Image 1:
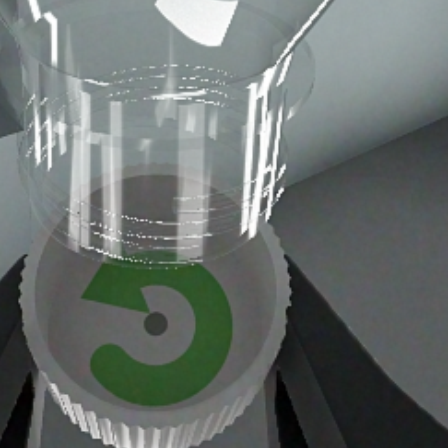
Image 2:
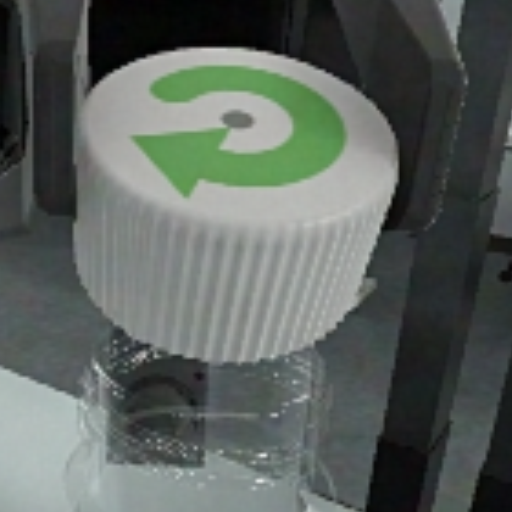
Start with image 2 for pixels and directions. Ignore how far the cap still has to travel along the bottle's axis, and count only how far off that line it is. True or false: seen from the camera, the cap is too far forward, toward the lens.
False
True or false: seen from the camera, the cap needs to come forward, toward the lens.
True
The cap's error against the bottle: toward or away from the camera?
Away
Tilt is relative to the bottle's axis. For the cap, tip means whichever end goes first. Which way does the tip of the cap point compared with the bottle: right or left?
Left
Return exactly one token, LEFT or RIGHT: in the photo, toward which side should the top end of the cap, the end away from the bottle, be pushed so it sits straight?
LEFT
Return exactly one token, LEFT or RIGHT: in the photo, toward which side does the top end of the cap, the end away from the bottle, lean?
RIGHT
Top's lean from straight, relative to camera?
25° toward the camera.
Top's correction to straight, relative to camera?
25° away from the camera.
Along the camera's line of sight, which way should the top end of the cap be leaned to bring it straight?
Away from the camera
